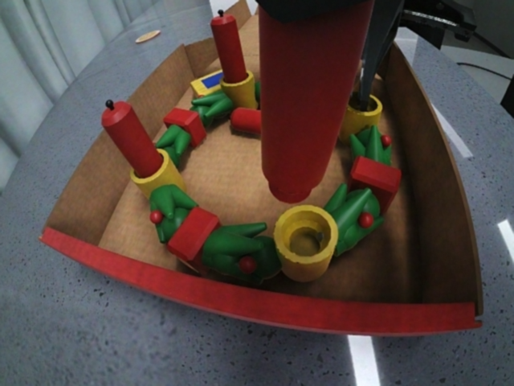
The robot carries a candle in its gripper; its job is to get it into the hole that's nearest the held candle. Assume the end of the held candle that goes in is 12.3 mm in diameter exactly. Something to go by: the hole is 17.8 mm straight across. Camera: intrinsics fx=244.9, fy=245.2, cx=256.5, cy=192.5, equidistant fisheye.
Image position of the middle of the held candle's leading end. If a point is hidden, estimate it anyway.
(290, 186)
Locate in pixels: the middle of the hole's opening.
(306, 232)
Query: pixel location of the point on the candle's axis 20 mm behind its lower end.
(297, 138)
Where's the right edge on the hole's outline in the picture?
(331, 232)
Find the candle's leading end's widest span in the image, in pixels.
43
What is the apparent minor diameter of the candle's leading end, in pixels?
36
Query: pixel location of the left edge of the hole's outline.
(280, 232)
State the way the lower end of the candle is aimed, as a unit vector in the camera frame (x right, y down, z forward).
[0.02, 0.50, 0.86]
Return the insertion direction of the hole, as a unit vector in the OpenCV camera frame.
[0.14, 0.56, 0.82]
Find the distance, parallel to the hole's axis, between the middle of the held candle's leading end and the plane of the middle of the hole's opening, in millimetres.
25.2 mm
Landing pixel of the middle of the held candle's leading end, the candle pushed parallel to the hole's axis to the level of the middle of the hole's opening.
(292, 226)
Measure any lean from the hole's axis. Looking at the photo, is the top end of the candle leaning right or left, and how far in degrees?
Right, 7°
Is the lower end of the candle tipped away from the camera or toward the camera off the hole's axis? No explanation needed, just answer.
away
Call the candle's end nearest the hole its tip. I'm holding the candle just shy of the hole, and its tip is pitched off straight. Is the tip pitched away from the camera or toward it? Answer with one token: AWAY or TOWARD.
AWAY
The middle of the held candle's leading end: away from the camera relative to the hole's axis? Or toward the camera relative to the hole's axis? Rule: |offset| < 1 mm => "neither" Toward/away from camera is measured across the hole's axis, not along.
away
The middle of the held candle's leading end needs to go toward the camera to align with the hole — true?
yes
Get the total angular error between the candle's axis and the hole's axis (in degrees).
8
